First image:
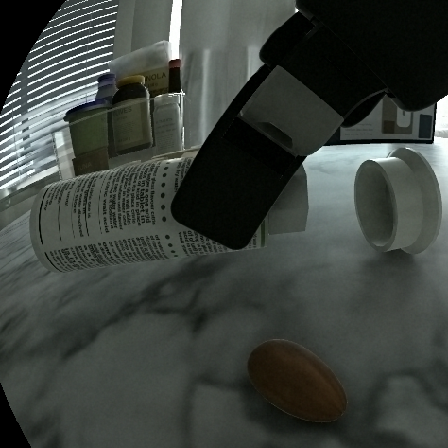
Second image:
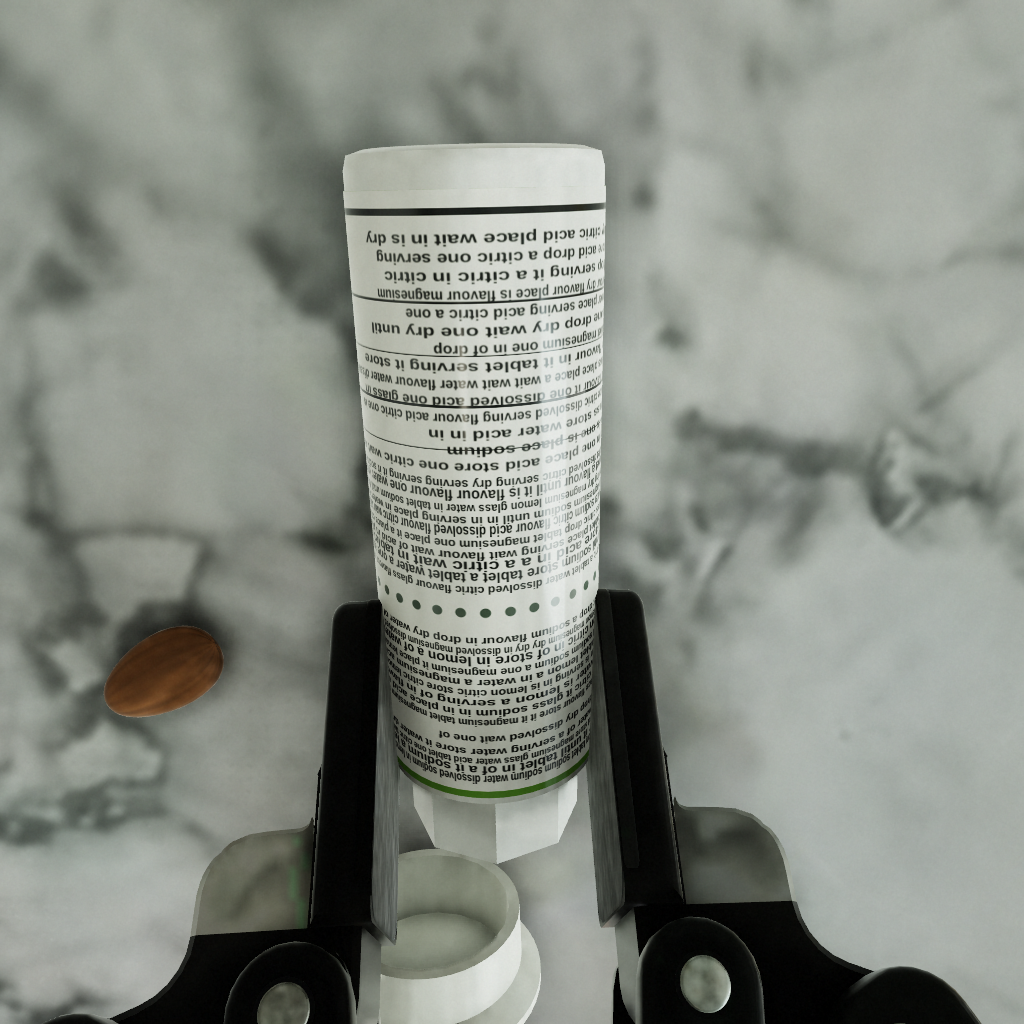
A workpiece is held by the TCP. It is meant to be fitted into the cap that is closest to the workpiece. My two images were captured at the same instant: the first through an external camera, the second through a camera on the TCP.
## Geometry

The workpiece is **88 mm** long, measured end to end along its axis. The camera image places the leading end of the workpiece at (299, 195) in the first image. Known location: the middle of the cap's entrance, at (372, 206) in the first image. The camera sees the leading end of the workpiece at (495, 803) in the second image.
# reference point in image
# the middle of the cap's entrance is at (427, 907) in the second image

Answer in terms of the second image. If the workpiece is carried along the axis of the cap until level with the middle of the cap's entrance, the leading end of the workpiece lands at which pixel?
(498, 919)

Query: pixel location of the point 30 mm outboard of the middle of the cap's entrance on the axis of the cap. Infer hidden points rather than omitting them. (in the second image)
(419, 733)

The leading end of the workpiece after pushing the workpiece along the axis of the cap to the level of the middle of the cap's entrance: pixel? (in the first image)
(357, 187)

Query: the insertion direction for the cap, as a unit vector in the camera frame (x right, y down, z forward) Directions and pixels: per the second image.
[0.02, 0.97, 0.25]

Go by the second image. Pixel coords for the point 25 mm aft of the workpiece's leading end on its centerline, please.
(490, 655)

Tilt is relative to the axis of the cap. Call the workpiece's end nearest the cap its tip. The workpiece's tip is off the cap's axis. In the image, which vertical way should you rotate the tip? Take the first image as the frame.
Up

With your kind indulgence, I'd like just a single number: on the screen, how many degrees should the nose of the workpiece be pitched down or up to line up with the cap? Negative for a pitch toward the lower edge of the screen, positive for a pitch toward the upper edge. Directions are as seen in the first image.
+6°

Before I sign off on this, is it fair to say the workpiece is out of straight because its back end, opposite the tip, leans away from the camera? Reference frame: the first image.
No

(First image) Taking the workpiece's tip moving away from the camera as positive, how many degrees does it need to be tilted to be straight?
-3°

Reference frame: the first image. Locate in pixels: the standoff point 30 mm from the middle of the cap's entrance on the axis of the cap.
(274, 224)

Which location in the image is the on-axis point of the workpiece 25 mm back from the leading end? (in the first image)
(219, 201)

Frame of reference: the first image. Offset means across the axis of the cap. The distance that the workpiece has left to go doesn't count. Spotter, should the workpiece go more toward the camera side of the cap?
Yes

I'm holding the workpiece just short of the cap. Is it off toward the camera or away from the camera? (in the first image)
It's off away from the camera.

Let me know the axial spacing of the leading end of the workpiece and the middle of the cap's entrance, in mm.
20.0

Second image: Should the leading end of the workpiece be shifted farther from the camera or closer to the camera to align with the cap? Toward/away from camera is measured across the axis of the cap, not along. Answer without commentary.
Farther
